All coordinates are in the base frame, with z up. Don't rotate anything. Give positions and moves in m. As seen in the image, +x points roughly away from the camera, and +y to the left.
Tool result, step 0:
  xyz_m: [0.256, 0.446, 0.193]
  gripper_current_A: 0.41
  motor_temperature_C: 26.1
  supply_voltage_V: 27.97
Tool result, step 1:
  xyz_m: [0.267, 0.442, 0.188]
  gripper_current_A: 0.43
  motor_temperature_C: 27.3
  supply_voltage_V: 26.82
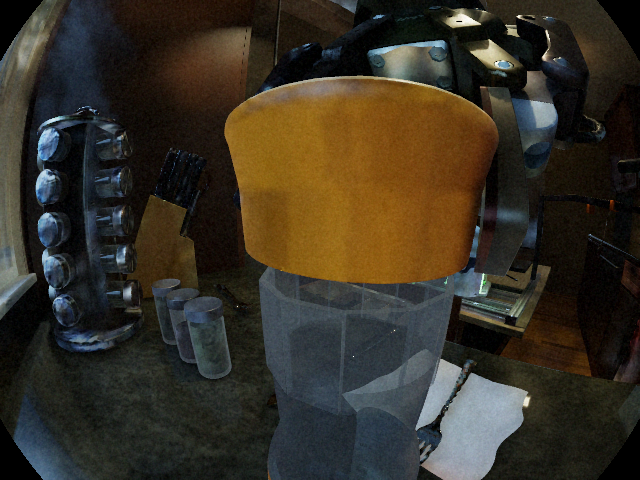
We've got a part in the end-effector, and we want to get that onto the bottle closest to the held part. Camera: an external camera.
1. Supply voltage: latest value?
26.82 V
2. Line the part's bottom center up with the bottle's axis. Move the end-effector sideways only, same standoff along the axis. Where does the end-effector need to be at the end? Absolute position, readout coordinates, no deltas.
[0.267, 0.442, 0.188]
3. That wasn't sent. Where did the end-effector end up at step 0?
[0.256, 0.446, 0.193]
